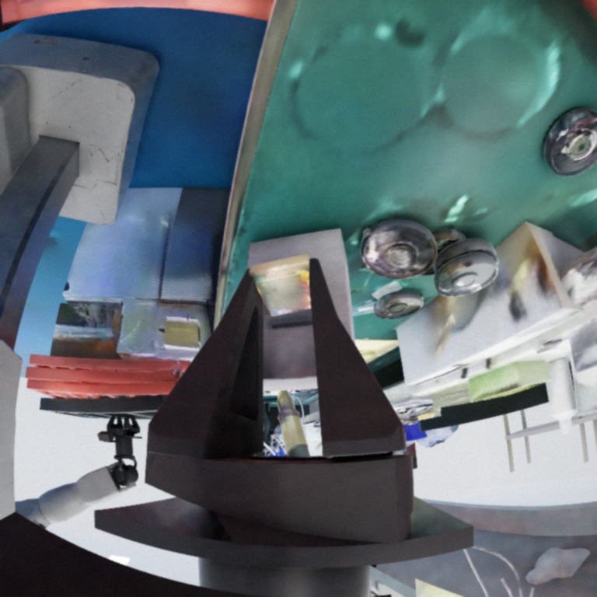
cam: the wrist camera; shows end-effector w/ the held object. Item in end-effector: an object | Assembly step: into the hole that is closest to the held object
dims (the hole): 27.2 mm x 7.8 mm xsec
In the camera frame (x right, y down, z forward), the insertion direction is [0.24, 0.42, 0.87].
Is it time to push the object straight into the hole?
Not yet. Tilt the object's back end 3 degrees left and 8 degrees down in the image, pivoting on its leading end. Turn it 7 degrees clockwise, as seen from its back end. Move the object 5.0 mm left and 2.7 mm down in the image. Then guide it straight in.
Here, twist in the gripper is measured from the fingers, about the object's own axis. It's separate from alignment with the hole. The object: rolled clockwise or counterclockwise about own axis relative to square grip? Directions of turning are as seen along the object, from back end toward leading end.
counterclockwise
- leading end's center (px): [295, 308]
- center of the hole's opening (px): [289, 319]
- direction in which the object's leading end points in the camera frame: [0.19, 0.55, 0.81]
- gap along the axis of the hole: 6.7 mm
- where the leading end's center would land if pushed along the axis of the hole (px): [298, 313]
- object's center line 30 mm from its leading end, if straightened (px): [276, 278]
